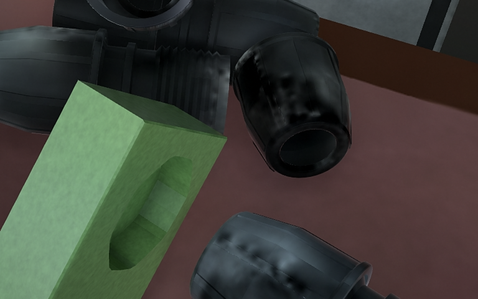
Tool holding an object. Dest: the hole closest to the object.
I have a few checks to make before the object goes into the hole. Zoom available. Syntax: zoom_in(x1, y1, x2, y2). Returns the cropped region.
zoom_in(70, 59, 310, 299)
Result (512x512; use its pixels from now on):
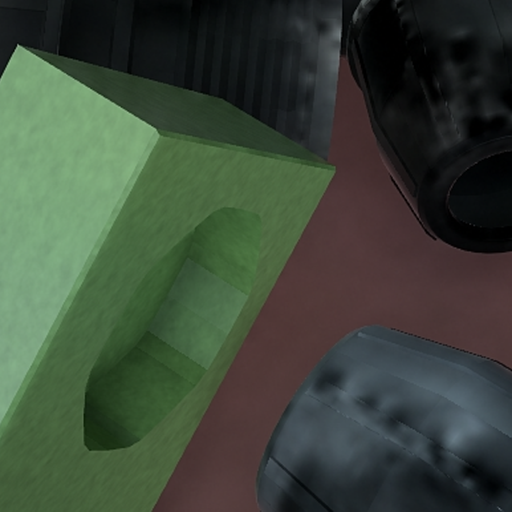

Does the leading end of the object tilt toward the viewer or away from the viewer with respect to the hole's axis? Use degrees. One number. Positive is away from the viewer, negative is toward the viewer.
0

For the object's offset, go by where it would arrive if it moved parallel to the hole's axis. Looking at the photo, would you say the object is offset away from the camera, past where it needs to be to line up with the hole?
Yes

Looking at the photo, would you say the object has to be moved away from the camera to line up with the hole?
No

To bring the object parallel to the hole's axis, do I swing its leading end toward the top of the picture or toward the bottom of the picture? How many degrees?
0 degrees

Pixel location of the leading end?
[315, 415]

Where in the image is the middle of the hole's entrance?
[175, 330]

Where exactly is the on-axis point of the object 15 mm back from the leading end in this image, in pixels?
[394, 465]

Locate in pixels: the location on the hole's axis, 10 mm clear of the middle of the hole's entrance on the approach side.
[229, 365]

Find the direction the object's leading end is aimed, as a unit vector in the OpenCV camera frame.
[-0.82, -0.48, 0.32]

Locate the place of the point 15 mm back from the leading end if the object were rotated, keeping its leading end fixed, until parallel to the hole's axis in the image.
[394, 466]

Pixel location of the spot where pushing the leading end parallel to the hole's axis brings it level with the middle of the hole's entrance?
[226, 357]

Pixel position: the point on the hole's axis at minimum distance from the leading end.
[271, 393]
